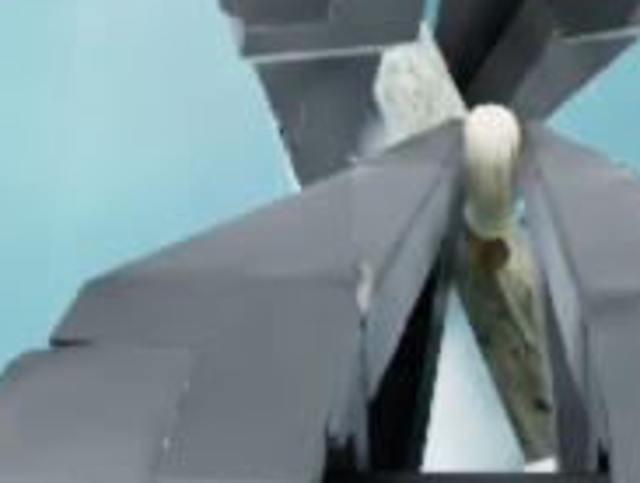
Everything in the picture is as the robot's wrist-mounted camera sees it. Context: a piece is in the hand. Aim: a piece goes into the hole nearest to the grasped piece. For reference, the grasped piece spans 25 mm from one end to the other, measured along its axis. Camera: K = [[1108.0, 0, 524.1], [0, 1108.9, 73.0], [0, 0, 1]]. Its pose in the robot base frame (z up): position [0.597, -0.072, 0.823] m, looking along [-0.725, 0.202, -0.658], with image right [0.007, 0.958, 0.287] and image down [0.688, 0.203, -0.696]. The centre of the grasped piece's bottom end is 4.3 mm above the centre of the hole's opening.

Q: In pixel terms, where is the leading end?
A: (492, 224)
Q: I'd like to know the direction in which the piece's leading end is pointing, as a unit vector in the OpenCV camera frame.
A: [-0.02, 0.70, 0.71]
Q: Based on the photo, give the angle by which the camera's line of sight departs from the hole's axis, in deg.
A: 39.8°
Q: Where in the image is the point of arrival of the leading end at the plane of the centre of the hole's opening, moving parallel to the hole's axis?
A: (485, 240)
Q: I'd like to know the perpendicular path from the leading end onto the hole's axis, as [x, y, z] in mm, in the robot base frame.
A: [2.0, 0.4, 0.0]
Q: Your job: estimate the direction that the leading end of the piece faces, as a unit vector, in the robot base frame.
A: [-0.03, 0.27, -0.96]
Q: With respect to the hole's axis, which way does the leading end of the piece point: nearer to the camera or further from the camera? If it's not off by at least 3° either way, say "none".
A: Further
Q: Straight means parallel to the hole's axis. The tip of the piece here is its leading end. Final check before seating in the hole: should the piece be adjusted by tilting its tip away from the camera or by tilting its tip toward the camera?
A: It should be adjusted by tilting its tip 6.8° toward the camera.
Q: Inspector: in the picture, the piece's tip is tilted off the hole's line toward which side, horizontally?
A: Right
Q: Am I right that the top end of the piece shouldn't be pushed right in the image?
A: No
